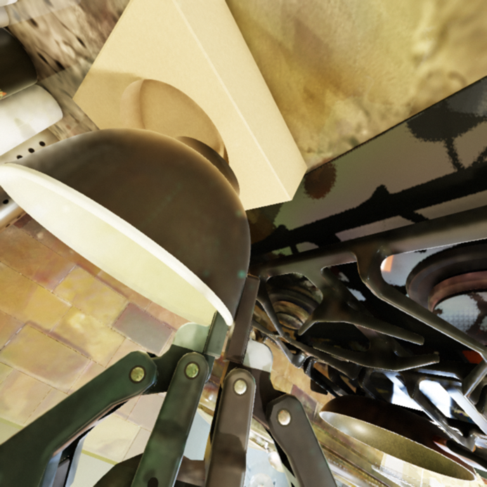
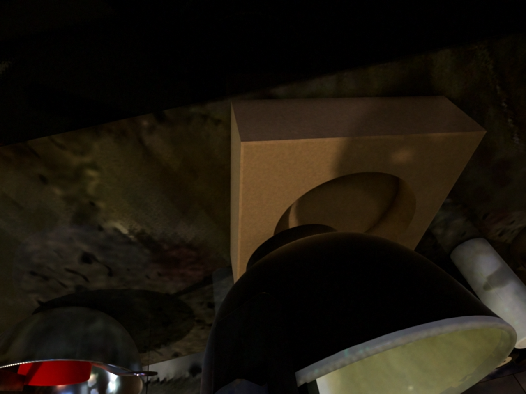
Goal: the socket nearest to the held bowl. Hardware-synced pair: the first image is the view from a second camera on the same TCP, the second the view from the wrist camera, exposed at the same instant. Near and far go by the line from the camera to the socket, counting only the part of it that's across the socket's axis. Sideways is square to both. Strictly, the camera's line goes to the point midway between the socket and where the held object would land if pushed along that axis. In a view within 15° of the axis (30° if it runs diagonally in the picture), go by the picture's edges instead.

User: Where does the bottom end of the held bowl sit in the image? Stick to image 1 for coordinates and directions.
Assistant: (201, 176)

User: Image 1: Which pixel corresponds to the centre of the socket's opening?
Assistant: (174, 148)

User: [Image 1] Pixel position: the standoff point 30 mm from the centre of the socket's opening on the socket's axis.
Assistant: (149, 172)

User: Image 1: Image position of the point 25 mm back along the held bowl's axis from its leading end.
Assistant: (177, 205)

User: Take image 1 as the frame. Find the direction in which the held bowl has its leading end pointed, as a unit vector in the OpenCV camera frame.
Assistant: [0.46, -0.76, 0.45]

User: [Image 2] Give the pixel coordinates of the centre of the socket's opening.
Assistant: (344, 229)

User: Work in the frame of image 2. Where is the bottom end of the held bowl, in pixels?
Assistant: (296, 260)

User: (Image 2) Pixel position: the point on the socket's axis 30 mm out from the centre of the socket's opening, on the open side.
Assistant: (364, 270)

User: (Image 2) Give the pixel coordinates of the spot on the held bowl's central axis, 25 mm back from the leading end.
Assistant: (315, 305)

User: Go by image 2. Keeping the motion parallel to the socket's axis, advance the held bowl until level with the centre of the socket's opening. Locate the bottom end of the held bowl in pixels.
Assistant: (282, 217)

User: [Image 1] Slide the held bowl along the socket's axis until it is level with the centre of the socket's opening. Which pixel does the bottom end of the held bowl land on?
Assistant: (224, 148)

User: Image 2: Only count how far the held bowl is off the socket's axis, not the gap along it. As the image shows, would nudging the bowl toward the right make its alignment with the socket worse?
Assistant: No

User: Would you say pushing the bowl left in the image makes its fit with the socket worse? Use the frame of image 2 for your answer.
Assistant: Yes

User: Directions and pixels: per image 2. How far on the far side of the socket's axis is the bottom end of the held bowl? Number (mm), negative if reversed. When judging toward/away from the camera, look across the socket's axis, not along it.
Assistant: -31.2

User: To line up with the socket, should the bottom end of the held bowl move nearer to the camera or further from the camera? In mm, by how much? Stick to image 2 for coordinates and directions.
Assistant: 31.2 mm further

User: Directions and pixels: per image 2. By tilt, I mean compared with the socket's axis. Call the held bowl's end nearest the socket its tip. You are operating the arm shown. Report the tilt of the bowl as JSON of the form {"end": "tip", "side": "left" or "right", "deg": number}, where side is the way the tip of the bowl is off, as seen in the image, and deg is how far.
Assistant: {"end": "tip", "side": "left", "deg": 5}

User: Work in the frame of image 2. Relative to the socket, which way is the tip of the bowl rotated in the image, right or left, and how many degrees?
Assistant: Left, 5 degrees
